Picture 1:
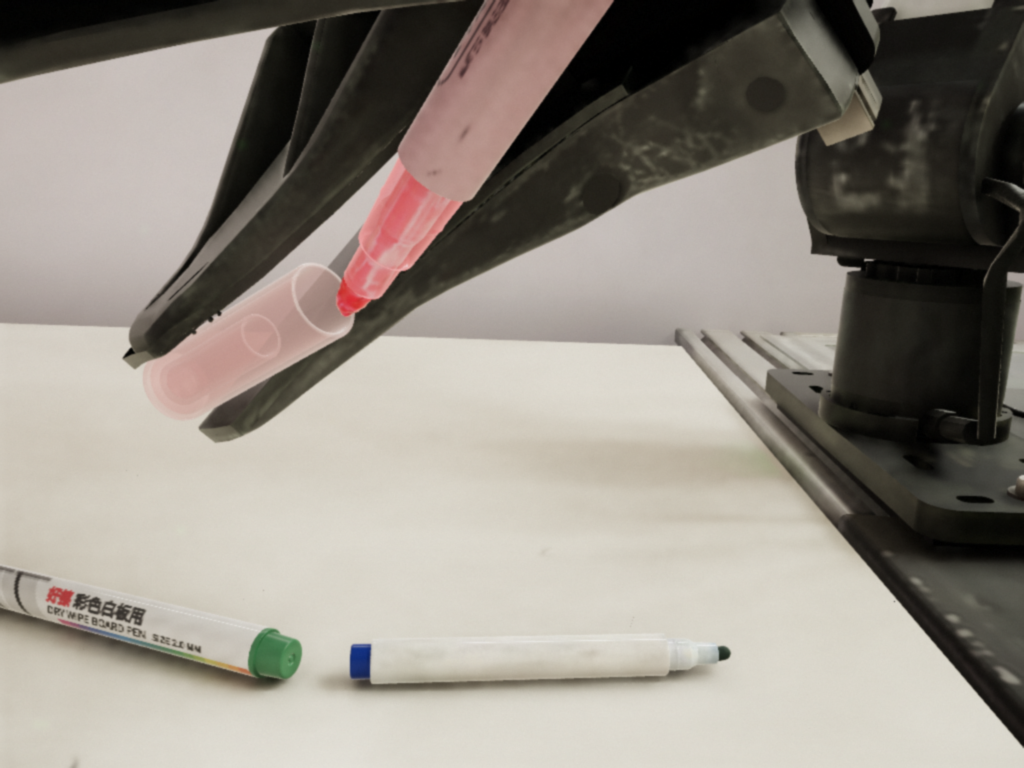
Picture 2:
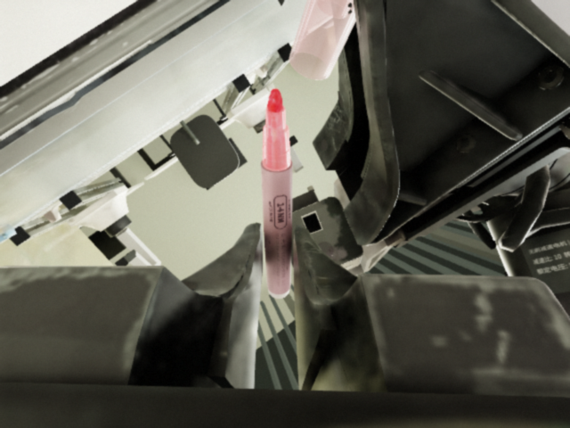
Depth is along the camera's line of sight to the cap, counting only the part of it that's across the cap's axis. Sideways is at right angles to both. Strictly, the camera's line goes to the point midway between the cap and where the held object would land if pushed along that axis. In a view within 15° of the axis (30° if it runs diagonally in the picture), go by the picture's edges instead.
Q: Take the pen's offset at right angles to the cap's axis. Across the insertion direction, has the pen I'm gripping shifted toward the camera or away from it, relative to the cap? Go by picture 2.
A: It has shifted toward the camera.
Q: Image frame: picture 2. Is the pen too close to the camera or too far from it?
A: Too close
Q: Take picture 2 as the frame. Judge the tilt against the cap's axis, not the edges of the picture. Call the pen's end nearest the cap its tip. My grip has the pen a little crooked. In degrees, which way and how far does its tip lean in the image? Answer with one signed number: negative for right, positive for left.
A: 19°
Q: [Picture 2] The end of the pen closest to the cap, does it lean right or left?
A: It leans left.
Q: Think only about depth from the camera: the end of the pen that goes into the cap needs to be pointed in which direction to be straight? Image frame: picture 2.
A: Toward the camera
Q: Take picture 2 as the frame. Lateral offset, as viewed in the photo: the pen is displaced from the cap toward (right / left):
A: Left
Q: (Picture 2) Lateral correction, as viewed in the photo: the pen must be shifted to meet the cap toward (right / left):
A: Right
